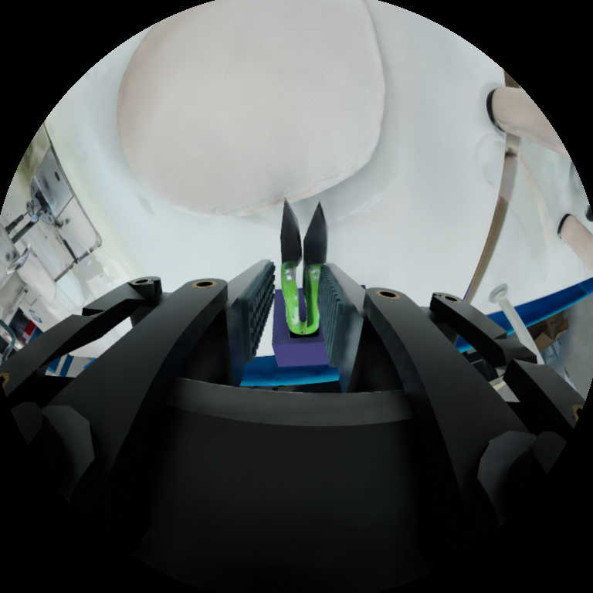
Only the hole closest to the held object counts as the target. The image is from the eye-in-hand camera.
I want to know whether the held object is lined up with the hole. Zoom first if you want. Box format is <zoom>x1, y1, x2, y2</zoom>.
<zoom>210, 200, 350, 340</zoom>
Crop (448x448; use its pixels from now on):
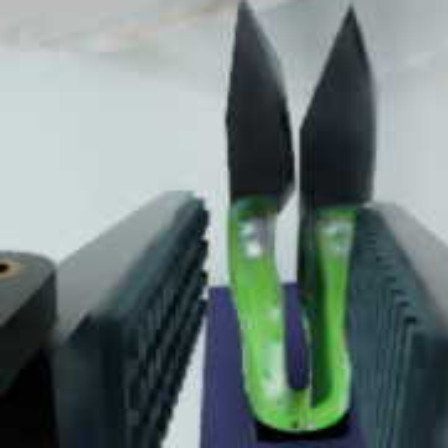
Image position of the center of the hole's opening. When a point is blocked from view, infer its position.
(301, 426)
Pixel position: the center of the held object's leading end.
(301, 418)
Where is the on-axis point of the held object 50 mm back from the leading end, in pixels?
(295, 281)
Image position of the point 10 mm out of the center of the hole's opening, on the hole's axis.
(300, 403)
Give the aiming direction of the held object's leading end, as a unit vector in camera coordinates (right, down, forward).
[0.05, 0.63, 0.78]
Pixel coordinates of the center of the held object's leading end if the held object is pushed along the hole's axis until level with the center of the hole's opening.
(301, 426)
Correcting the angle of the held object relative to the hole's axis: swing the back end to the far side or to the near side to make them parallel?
Far side
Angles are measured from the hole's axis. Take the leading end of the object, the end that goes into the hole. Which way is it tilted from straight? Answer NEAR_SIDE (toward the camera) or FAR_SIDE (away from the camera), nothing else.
FAR_SIDE
